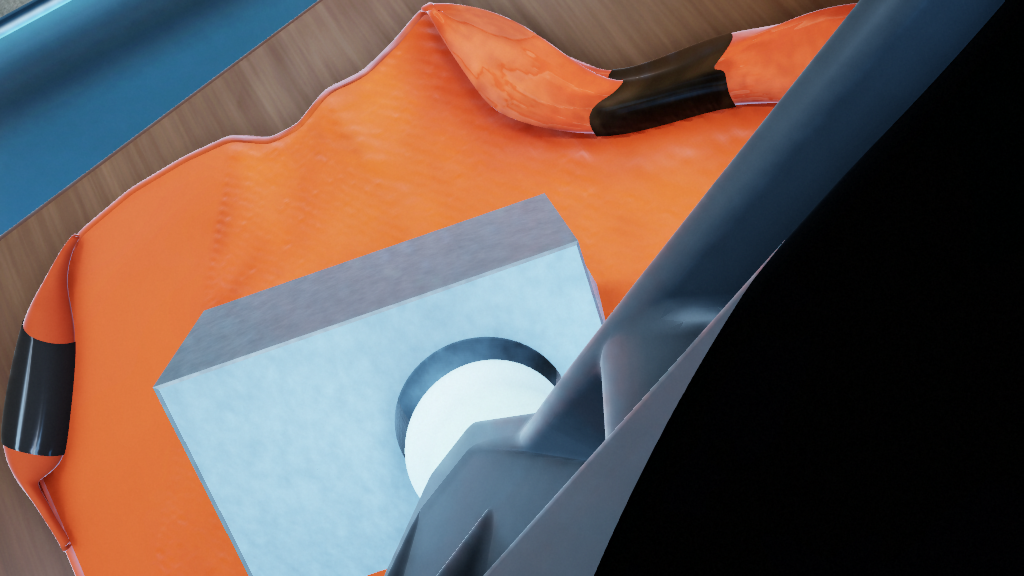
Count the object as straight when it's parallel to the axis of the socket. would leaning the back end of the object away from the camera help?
yes
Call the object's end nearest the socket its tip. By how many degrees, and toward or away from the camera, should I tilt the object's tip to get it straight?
10 degrees, toward the camera.
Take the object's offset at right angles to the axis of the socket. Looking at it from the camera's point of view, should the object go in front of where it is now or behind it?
front
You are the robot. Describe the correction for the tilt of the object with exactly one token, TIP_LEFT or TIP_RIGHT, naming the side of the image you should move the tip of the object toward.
TIP_RIGHT
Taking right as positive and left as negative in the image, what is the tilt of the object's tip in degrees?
-11°
